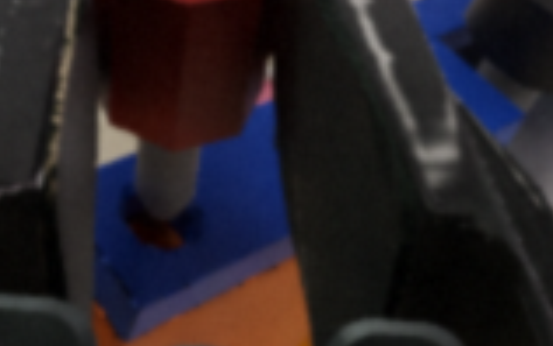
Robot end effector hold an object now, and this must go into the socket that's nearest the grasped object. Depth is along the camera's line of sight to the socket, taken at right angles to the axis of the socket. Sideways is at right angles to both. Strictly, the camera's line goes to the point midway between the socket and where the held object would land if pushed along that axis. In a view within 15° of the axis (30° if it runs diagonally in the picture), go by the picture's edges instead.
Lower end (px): (162, 205)
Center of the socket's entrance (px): (161, 213)
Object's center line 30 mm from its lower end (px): (180, 24)
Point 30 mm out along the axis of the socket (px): (238, 26)
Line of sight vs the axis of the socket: 42°
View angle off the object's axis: 35°
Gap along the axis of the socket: 1.4 mm
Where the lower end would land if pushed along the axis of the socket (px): (159, 213)
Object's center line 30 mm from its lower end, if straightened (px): (240, 16)

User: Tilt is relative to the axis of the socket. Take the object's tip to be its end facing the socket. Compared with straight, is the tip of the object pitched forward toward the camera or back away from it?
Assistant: The tip is pitched back away from the camera.
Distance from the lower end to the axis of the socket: 0.2 mm
